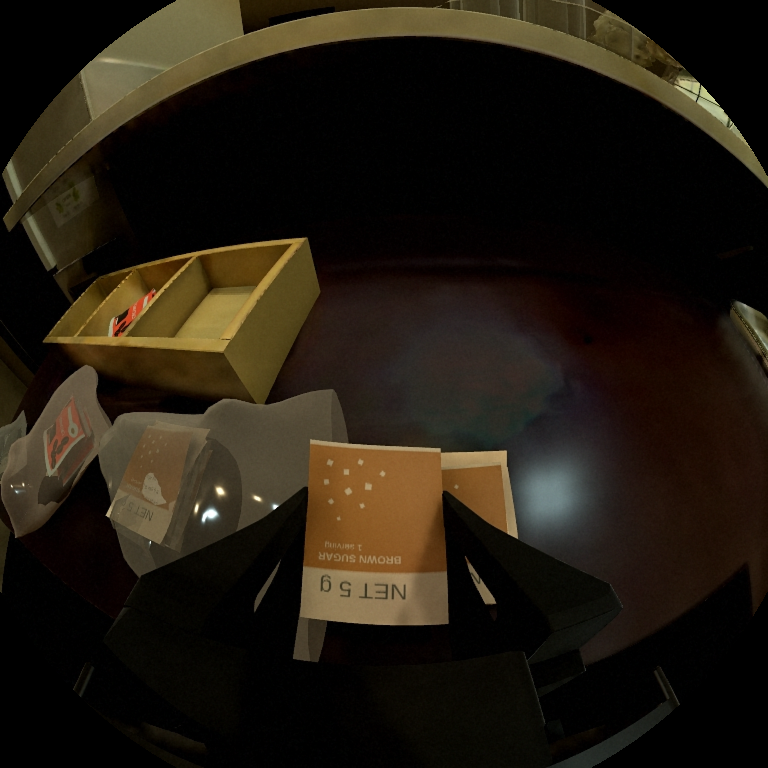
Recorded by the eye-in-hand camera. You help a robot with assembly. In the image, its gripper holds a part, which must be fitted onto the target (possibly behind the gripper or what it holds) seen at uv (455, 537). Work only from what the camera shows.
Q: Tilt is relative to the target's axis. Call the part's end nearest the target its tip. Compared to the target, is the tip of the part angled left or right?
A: Left.
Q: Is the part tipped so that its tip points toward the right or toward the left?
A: Its tip points toward the left.
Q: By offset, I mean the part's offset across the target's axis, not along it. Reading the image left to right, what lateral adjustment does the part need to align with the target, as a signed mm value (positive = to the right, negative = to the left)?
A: +29 mm
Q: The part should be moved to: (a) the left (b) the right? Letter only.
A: b
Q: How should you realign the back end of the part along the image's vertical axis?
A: Tilt it up
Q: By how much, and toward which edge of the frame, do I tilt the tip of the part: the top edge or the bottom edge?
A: 4° toward the bottom edge
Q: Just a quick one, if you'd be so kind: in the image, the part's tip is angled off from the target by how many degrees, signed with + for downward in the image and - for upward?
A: -4°
